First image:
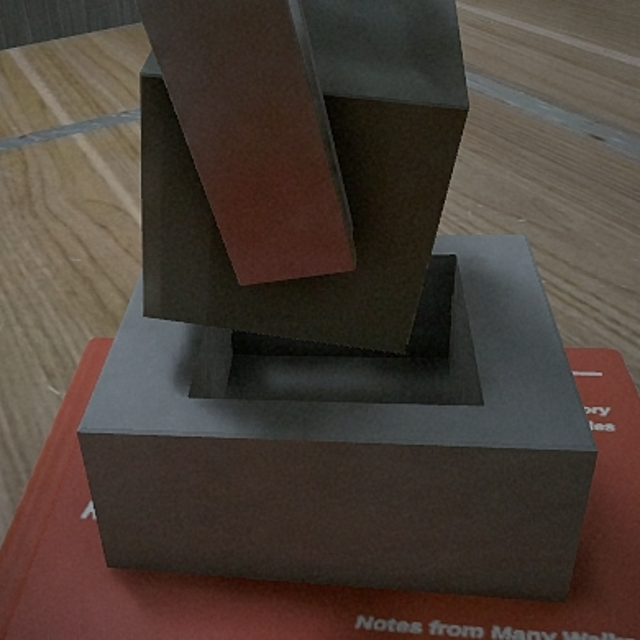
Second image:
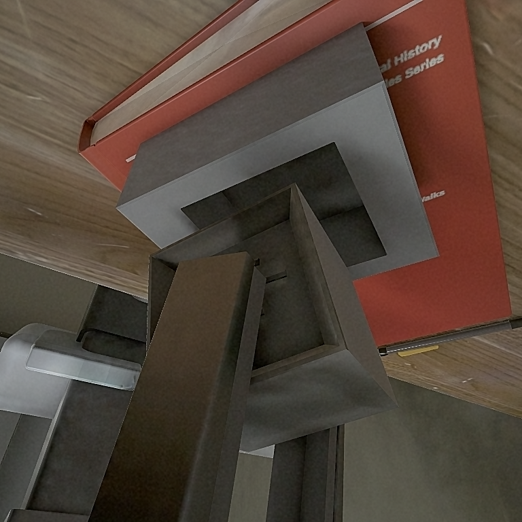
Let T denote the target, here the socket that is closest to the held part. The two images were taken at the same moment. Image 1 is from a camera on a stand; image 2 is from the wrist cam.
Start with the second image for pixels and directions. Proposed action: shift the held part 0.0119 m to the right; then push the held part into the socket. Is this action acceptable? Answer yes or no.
No. Tilt the held part's rear end 10° to the left, pivoting on its leading end. Then make that move, and guide it straight in.

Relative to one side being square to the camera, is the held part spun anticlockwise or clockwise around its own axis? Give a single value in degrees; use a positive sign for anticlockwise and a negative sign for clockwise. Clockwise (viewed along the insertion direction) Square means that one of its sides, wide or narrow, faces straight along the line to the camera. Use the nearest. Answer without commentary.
21
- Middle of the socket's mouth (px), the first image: (334, 319)
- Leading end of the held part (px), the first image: (284, 258)
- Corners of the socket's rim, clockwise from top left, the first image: (224, 255), (456, 254), (484, 406), (187, 398)
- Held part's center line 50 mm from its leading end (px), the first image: (310, 47)
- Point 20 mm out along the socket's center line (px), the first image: (333, 243)
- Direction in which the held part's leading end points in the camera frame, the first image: [-0.02, 0.76, 0.65]
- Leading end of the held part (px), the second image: (257, 263)
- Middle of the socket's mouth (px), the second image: (289, 233)
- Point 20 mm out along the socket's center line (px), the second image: (290, 274)
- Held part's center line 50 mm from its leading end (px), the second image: (283, 399)
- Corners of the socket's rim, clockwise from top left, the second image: (179, 208), (334, 141), (387, 255), (260, 293)
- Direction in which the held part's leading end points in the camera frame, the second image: [-0.15, -0.77, 0.62]
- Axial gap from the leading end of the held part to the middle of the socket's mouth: 0.0139 m
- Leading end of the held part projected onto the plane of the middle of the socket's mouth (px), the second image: (258, 235)
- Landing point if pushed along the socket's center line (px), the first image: (286, 309)

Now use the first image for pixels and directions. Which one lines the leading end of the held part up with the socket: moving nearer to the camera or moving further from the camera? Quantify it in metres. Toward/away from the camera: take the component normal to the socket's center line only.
Nearer, 0.0050 m

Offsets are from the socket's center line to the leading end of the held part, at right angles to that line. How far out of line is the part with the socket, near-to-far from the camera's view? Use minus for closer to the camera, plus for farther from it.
+5.0 mm
